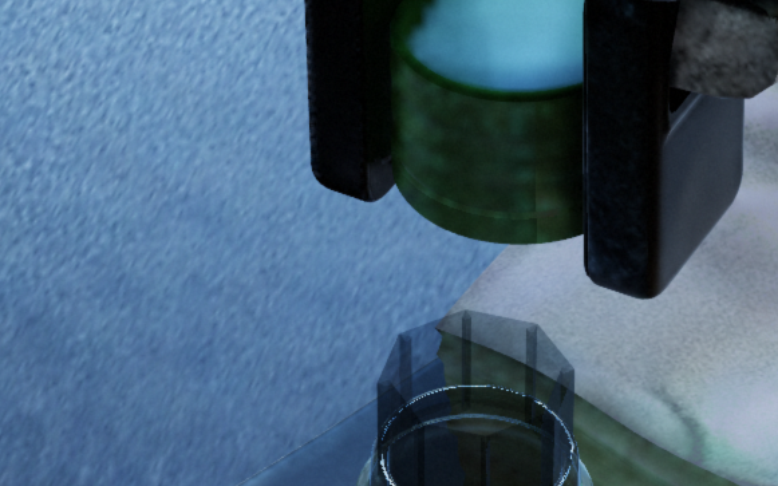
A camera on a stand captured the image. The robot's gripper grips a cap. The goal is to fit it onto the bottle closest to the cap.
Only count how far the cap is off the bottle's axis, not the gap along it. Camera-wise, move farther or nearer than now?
Farther
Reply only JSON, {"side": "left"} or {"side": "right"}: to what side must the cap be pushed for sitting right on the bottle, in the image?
{"side": "left"}
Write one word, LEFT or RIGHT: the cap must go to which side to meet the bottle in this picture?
LEFT
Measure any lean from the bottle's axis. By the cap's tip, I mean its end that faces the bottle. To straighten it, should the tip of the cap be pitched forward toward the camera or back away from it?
The tip should be pitched back away from the camera.
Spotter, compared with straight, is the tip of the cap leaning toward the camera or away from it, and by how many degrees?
Toward the camera, 4°
